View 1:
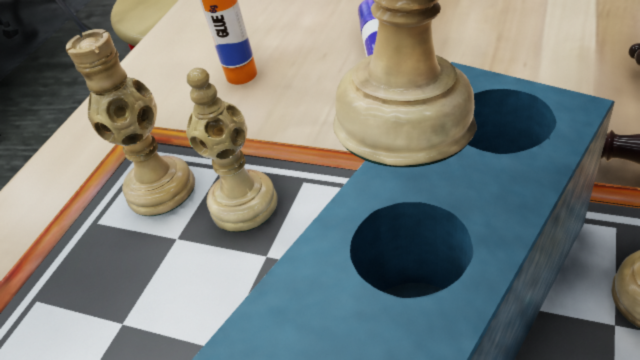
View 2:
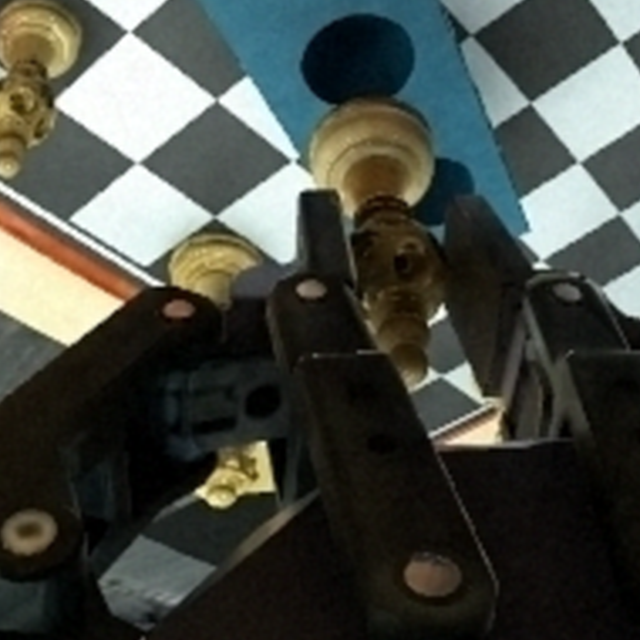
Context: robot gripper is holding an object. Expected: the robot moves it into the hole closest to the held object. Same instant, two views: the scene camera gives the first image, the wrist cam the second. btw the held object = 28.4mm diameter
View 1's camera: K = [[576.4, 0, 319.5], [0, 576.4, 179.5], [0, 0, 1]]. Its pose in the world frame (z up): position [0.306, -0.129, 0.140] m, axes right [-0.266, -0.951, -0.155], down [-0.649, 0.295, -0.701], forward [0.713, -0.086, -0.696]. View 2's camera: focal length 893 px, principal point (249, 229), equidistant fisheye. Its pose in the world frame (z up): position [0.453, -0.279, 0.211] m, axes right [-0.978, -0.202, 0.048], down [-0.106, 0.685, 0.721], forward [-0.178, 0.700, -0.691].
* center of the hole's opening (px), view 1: (410, 246)

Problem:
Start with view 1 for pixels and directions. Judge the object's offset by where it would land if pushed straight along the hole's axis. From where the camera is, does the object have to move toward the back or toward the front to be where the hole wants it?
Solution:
front

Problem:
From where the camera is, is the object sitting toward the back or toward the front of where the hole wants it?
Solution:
back
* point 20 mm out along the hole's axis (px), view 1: (406, 189)
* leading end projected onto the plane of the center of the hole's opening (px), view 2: (350, 56)
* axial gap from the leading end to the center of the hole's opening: 36 mm
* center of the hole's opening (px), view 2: (358, 62)
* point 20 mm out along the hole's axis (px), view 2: (370, 111)
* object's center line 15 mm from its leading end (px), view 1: (405, 60)

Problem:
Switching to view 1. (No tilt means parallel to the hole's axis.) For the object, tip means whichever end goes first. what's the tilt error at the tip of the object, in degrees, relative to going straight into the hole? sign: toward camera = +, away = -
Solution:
+6°

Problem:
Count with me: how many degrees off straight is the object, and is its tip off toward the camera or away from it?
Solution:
6 degrees, toward the camera.
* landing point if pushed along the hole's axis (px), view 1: (411, 236)
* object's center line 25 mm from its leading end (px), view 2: (384, 218)
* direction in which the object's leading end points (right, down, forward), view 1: [0.07, 0.77, 0.63]
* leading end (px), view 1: (403, 126)
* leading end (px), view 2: (371, 148)

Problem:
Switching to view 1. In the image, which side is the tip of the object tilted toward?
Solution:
Left
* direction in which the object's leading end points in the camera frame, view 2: [0.00, -0.63, 0.78]

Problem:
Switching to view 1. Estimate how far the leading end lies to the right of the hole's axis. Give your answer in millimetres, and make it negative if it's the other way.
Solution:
0

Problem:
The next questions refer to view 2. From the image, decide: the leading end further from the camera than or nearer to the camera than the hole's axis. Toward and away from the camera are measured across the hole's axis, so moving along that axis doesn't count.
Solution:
nearer

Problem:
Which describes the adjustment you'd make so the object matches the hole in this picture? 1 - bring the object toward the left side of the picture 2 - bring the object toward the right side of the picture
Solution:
2
